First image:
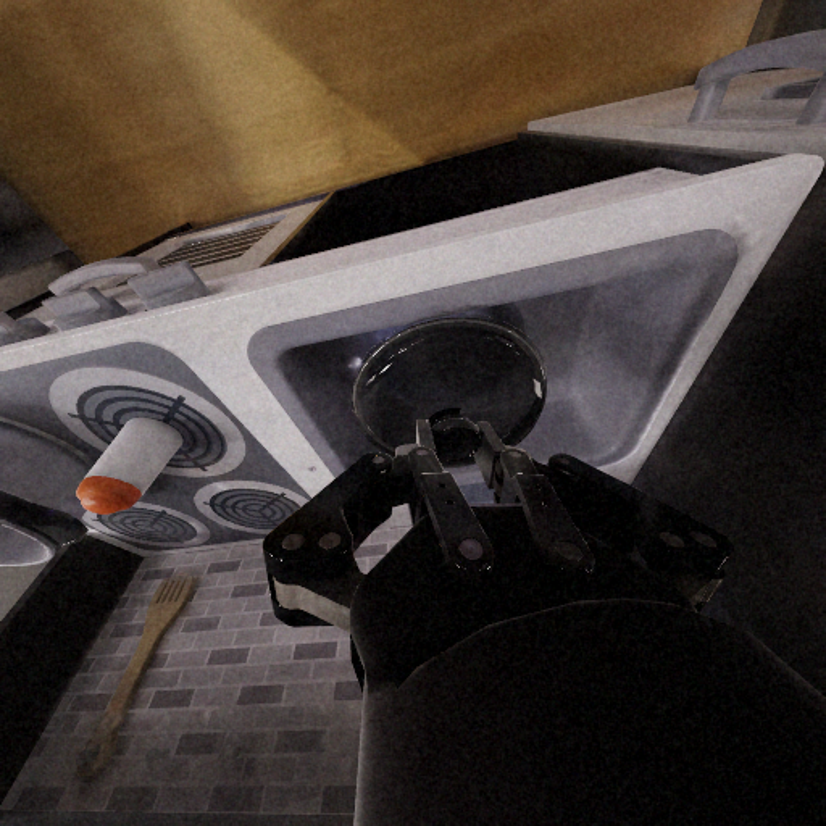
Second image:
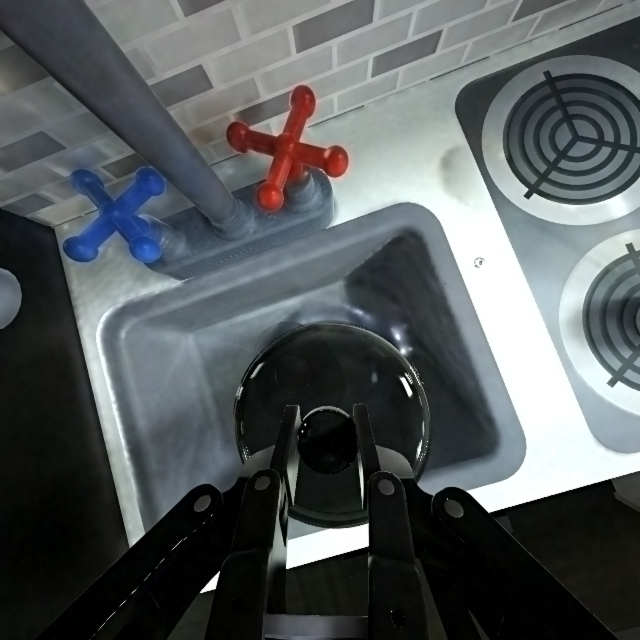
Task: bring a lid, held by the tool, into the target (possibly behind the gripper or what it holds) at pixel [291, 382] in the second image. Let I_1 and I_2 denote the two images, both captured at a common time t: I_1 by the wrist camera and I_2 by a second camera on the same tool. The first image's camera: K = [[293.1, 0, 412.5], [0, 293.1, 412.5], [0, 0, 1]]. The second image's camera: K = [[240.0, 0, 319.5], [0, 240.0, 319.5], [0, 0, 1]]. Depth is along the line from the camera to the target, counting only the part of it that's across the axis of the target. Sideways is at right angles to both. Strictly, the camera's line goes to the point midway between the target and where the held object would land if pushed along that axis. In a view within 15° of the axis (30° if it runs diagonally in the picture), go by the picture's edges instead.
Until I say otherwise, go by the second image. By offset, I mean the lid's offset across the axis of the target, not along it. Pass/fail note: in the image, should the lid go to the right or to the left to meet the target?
To the left
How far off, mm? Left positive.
-32.1 mm
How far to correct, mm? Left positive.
32.1 mm
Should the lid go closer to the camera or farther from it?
Closer
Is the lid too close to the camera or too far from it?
Too far
